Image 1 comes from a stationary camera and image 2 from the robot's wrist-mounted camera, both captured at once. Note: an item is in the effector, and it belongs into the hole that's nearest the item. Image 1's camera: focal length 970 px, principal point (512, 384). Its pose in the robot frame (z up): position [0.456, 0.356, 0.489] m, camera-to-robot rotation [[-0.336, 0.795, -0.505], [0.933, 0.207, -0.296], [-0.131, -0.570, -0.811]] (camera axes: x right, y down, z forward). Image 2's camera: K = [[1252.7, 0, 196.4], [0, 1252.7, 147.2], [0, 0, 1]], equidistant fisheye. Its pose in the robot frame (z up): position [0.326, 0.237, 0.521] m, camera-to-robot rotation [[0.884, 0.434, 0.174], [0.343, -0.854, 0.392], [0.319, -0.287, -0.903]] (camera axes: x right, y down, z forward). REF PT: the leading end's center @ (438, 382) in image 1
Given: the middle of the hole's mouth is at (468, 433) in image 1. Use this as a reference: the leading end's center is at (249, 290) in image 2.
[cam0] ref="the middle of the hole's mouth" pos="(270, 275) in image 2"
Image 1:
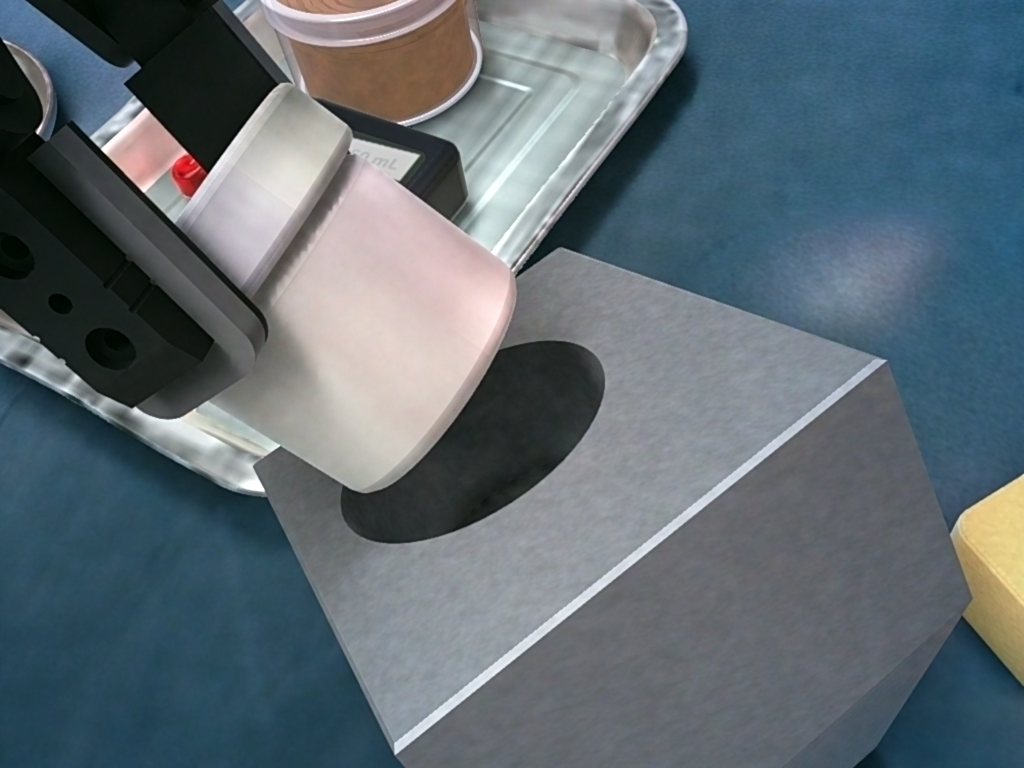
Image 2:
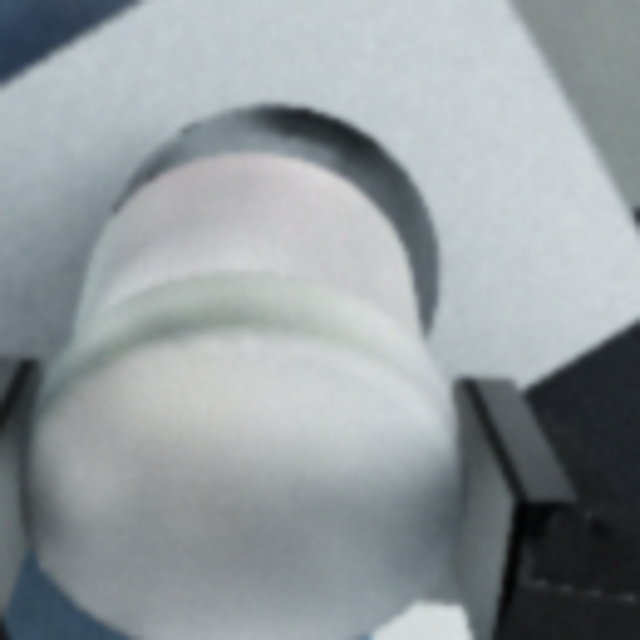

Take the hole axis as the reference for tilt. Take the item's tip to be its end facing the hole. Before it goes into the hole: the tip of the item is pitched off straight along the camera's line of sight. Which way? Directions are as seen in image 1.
Toward the lens

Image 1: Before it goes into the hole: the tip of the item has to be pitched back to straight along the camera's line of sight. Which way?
Away from the lens

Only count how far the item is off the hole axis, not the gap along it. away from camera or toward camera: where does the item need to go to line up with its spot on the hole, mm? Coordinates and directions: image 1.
toward camera, 3.0 mm

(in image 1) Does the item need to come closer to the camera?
Yes.

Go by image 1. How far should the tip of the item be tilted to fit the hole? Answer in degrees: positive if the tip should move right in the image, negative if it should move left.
-22°

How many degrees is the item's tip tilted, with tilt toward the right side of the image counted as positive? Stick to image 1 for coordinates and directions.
22°
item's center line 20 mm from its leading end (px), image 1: (344, 317)
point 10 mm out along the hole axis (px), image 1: (441, 390)
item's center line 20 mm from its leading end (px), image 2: (247, 370)
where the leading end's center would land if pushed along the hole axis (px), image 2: (251, 280)
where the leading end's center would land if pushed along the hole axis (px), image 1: (466, 425)

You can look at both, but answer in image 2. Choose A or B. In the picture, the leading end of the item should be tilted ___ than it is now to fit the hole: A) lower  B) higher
A

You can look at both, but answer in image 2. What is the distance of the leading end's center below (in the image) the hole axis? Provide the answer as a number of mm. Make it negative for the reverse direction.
0.8

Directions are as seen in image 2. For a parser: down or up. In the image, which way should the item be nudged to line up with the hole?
up

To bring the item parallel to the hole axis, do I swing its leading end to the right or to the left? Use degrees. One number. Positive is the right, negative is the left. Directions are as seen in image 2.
1
